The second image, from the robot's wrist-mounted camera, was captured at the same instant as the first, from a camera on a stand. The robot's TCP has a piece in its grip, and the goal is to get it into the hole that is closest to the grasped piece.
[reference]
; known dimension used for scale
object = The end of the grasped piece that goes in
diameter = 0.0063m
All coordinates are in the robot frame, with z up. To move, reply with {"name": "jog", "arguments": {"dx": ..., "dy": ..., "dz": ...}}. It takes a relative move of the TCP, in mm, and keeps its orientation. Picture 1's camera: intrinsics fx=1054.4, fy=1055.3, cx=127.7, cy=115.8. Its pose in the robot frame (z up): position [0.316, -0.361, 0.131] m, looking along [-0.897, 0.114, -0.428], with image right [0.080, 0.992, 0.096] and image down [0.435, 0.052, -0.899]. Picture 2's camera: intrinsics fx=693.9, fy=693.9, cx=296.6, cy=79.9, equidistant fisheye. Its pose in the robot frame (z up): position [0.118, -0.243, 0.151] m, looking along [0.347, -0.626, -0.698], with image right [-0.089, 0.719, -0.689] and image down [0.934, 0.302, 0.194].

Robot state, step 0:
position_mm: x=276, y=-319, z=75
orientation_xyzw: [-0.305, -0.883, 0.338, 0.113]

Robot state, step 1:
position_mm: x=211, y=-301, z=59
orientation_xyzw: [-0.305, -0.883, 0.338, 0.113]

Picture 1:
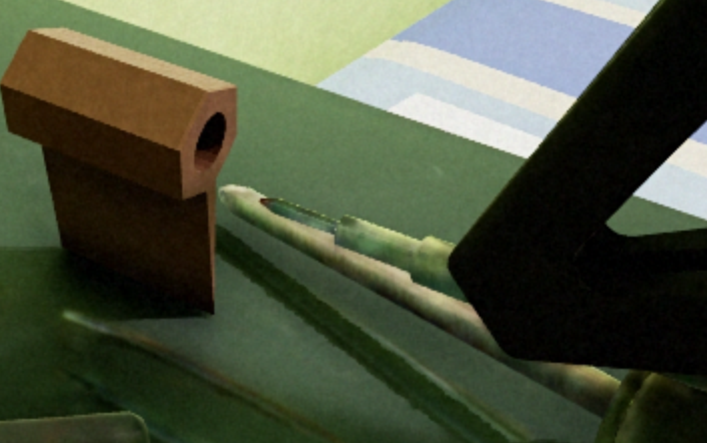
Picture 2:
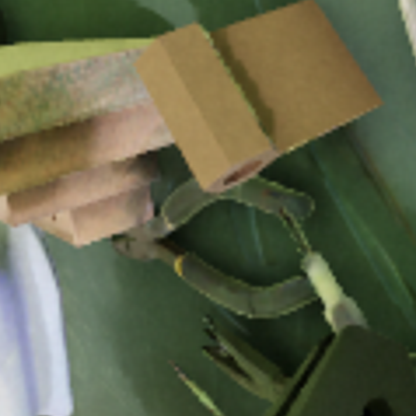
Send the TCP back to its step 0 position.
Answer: {"name": "jog", "arguments": {"dx": 65, "dy": -18, "dz": 16}}
